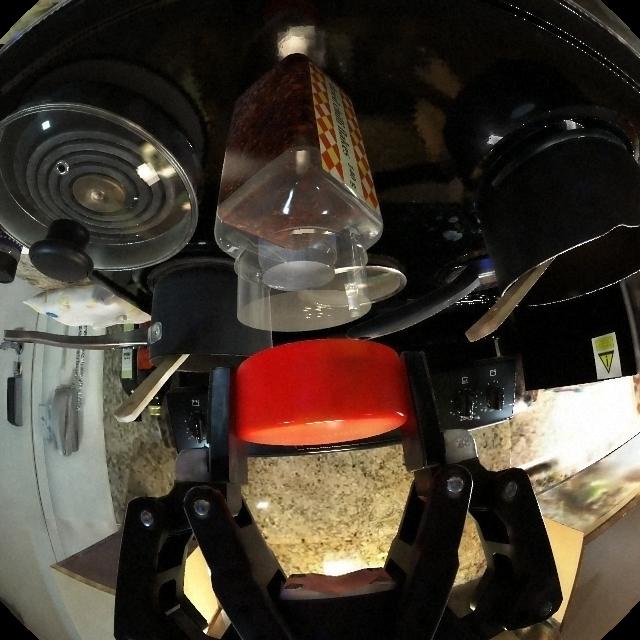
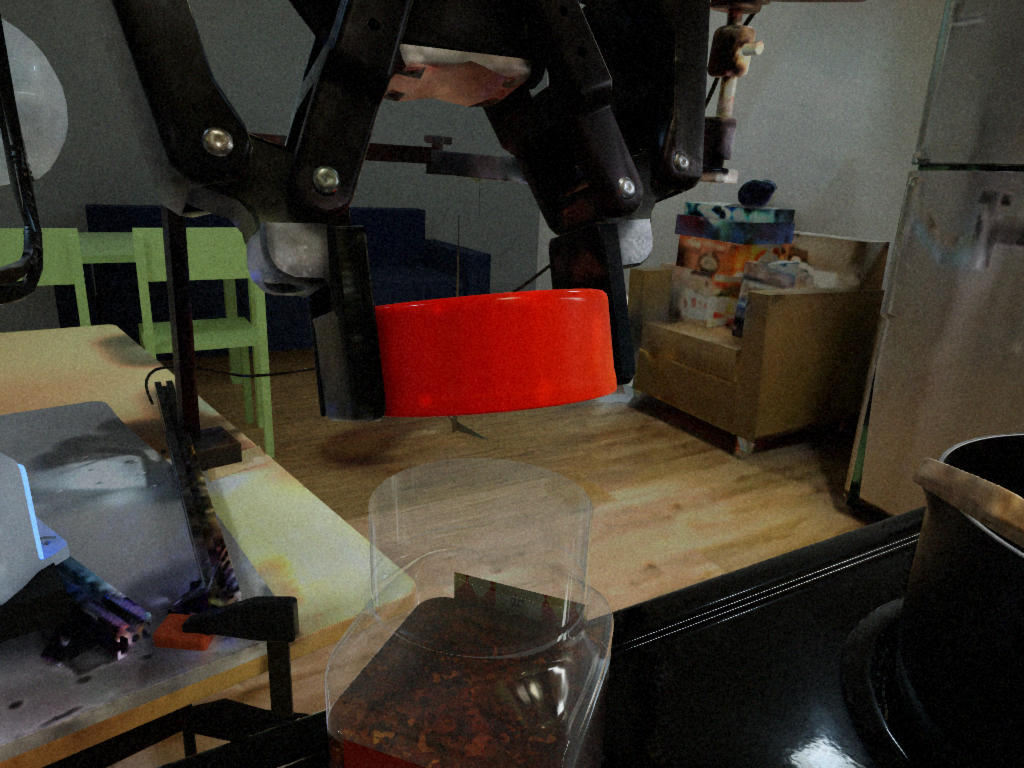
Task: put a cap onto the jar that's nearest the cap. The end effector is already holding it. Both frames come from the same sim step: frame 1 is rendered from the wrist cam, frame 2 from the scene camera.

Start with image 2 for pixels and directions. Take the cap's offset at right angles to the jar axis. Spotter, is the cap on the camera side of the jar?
No
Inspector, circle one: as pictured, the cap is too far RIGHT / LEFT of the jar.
Right
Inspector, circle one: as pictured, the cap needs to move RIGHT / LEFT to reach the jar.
Left
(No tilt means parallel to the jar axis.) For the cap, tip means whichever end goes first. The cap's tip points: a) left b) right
b
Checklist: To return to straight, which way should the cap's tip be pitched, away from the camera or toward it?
The tip should be pitched 12° away from the camera.
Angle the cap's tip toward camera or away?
away
